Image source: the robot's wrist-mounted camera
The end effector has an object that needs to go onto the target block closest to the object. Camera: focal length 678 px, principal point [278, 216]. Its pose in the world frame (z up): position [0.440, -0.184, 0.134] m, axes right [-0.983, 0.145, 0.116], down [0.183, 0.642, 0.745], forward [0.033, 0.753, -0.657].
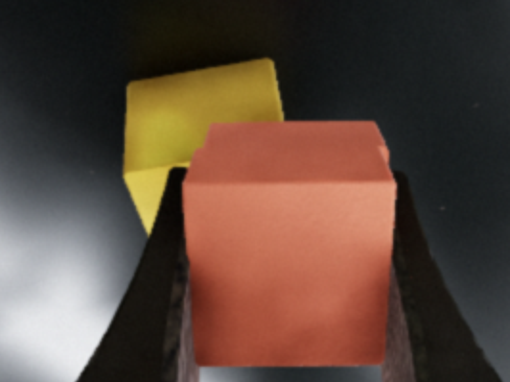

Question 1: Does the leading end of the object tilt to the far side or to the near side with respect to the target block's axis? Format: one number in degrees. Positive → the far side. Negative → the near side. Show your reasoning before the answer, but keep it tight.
If it were straight, the object would be seen about 48° from end-on
It's seen about 23° from end-on
Its rear end leans 48 - 23 = 25° to the near side, so its leading end points to the far side
Answer: +25
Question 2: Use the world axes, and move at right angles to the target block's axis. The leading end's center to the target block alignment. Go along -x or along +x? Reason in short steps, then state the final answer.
Move right ≈ -15.9 mm, along [-1.00, 0.09, 0.00]
Move to the far side ≈ 10.4 mm, along [0.09, 1.00, 0.00]
x: -15.9 × -1.0 + 10.4 × 0.09 = 16.8 mm
Answer: +x
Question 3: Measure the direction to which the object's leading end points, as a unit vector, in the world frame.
[-0.04, 0.42, -0.91]
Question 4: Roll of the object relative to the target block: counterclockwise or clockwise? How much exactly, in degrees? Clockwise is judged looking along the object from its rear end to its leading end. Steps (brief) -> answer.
Across its leading end, its midline runs from [213, 202] to [372, 201]
Matched to the target block, that would run from [214, 212] to [372, 191]
So it's rolled about 8° clockwise
Answer: 8° clockwise
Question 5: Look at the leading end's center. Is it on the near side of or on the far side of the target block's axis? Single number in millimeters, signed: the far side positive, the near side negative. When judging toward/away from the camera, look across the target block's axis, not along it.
-10.4
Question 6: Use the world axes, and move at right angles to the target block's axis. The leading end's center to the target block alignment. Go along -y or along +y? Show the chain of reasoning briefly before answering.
Move right ≈ -15.9 mm, along [-1.00, 0.09, 0.00]
Move to the far side ≈ 10.4 mm, along [0.09, 1.00, 0.00]
y: -15.9 × 0.09 + 10.4 × 1.0 = 9.0 mm
Answer: +y
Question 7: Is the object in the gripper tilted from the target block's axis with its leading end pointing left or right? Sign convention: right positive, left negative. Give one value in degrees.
+5
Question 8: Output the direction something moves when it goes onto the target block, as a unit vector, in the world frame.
[0.00, 0.00, -1.00]
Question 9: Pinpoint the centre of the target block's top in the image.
[220, 212]
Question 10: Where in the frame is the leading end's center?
[292, 202]
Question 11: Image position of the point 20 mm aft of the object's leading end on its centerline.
[295, 245]
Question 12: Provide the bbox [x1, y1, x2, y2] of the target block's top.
[120, 143, 304, 270]
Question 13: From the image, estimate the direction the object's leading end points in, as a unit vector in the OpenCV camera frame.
[0.00, -0.41, 0.91]
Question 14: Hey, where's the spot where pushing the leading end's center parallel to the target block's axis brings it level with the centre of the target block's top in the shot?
[287, 171]
